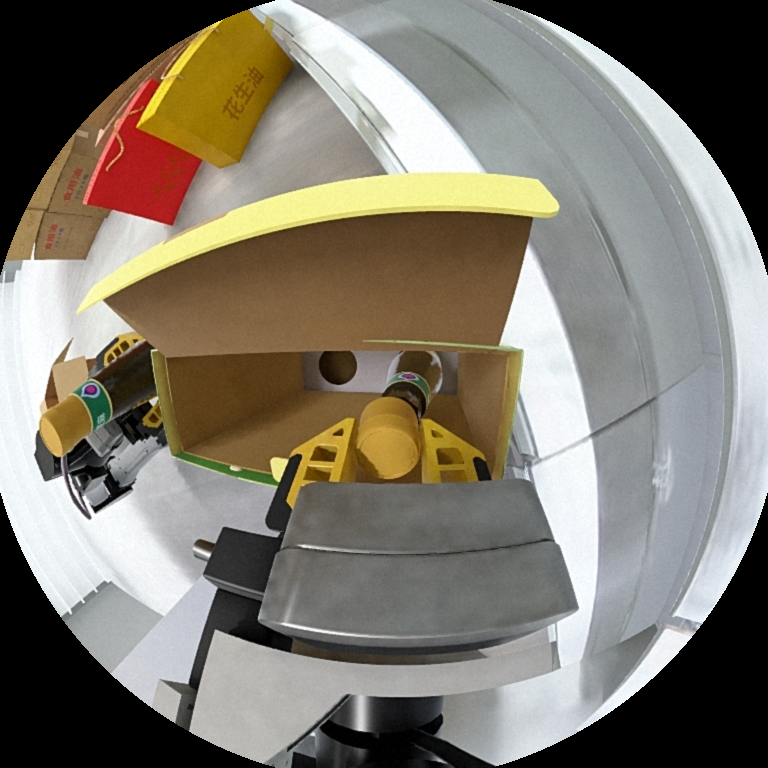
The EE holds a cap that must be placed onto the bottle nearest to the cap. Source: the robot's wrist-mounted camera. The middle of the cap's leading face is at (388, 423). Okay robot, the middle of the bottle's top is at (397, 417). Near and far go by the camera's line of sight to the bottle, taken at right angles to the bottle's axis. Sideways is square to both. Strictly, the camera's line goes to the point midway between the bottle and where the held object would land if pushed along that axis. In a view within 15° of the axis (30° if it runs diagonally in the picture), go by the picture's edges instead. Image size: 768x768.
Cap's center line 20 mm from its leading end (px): (387, 440)
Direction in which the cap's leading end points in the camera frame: [0.05, -0.32, 0.95]
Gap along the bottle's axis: 12.6 mm
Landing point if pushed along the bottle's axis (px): (392, 416)
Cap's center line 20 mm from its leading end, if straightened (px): (382, 436)
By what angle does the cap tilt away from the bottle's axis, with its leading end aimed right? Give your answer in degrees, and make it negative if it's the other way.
-10
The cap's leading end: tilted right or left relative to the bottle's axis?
Left
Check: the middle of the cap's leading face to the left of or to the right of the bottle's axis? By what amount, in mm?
3.2 mm left
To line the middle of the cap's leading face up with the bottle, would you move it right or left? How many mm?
3.2 mm right
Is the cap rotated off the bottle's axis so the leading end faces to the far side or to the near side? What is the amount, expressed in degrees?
3 degrees to the near side
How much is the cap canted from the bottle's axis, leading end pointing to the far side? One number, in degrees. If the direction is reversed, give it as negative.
-3
